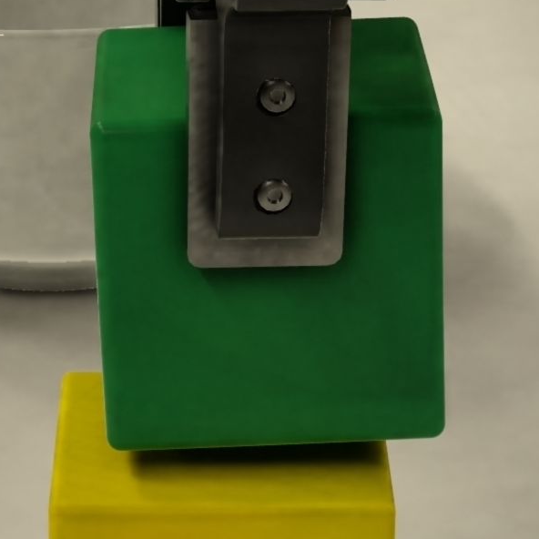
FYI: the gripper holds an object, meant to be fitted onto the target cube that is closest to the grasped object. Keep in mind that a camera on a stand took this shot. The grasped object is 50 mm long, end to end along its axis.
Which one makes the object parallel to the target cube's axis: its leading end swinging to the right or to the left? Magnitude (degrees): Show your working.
Leading end at (272, 384)
10 mm back along its center line: (270, 322)
If it were straight, that would be at (273, 323)
The difference has a component of 3.2 px to the left
At about 6.66 px/mm, that's 3.2 / 6.66 = 0.5 mm
Its top leans asin(0.5 / 10) = 3° that way, so its leading end points to the right
So: Left, 3°
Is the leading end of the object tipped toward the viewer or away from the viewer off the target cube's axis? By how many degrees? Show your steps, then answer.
If it were straight, the object would be seen about 67° from end-on
It's seen about 67° from end-on
Its top leans 67 - 67 = 0°
So: 0°
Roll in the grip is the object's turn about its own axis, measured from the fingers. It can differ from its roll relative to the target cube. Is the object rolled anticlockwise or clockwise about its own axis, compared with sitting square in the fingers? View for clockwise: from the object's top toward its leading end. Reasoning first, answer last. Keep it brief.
Across its leading end, its midline runs from (111, 391) to (433, 377)
Square in the fingers, that would run from (111, 396) to (431, 372)
So it's rolled about 5° clockwise
So: Clockwise
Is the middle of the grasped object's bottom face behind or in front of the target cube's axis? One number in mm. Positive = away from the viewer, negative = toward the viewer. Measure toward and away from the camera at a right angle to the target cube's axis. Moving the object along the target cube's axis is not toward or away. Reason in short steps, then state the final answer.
Leading end at (272, 384), target cube at (221, 434)
Gap along the axis ≈ 4.8 mm
Pushed straight on, it lands at (272, 413)
Its miss has a component of 21.4 px away from the viewer
Scale that way ≈ 2.72 px/mm
Offset = 21.4 / 2.72 = 7.9 mm
So: +7.9
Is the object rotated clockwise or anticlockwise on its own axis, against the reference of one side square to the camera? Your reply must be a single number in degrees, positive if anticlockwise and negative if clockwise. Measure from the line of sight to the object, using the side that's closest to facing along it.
+1
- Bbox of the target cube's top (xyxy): [45, 368, 397, 506]
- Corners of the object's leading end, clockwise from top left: (114, 331), (421, 318), (445, 442), (107, 457)
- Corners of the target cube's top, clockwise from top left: (61, 368), (378, 369), (397, 506), (45, 506)
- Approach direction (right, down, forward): [-0.02, 0.93, 0.36]
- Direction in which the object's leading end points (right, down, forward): [0.03, 0.94, 0.35]
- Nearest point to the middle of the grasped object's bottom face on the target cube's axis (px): (221, 404)
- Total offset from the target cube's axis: 11.0 mm
